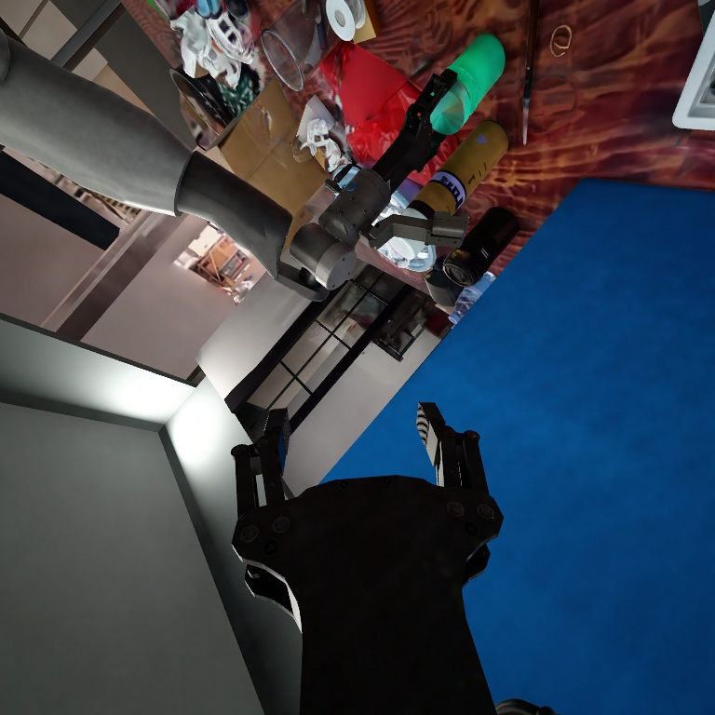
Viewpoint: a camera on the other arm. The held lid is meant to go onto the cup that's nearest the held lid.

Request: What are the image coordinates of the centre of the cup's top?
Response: [453, 98]

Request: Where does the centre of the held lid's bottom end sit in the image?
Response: [448, 103]

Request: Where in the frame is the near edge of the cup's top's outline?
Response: [465, 83]

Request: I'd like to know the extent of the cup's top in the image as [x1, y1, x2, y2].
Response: [435, 73, 471, 120]

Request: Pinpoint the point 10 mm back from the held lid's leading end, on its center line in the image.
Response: [444, 109]

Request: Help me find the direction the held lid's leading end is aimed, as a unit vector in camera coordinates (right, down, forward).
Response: [0.57, -0.82, 0.04]

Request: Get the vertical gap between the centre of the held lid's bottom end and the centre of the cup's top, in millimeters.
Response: 9.1

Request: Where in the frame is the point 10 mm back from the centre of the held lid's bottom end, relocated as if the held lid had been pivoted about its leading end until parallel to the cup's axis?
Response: [443, 109]

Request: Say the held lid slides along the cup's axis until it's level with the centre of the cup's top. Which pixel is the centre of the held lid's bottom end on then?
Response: [452, 98]

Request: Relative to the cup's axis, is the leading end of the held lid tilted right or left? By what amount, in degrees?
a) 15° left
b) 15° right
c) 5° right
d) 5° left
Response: d

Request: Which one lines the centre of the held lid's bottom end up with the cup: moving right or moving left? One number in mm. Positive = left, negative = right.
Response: -0.6

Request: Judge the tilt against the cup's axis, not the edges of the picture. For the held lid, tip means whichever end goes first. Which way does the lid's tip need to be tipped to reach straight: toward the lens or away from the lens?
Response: Toward the lens, by 3°.
